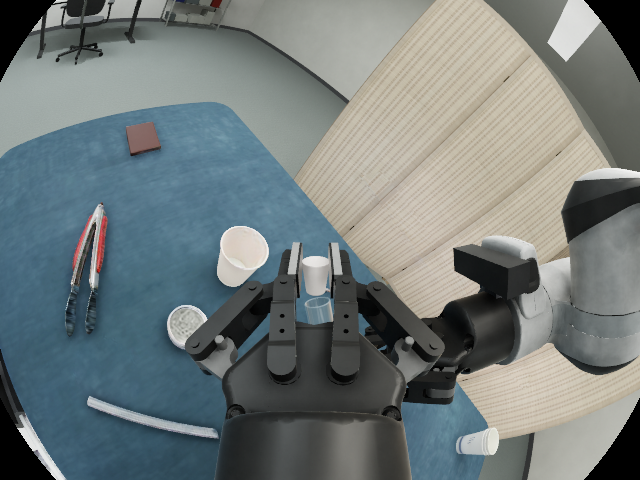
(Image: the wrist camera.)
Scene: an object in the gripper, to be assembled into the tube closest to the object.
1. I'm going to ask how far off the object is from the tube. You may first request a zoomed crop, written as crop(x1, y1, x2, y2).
crop(250, 230, 350, 330)
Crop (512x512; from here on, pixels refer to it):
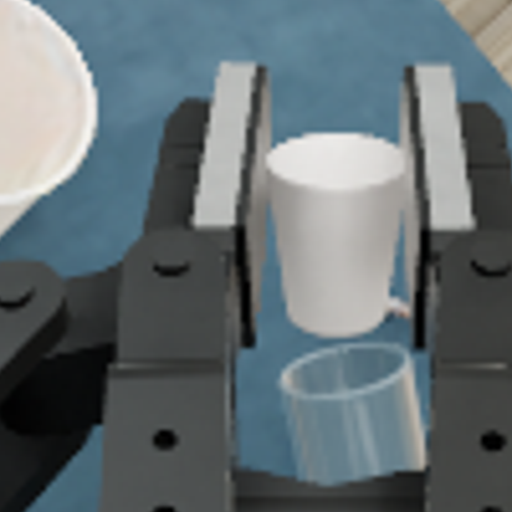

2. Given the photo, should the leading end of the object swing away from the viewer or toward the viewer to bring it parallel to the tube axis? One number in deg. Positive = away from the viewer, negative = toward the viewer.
-11

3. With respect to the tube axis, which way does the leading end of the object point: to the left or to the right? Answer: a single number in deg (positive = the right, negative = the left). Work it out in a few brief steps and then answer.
Leading end at x=336, y=314
20 mm back along its center line: x=337, y=196
If it were straight, that would be at x=313, y=190
The difference has a component of 22.5 px to the right
At about 6.71 px/mm, that's 22.5 / 6.71 = 3.4 mm
Its back end leans asin(3.4 / 20) = 10° that way, so its leading end points to the left
Final answer: -10
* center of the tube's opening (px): x=344, y=366
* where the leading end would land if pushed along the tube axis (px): x=346, y=366
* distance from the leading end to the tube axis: 0.4 mm
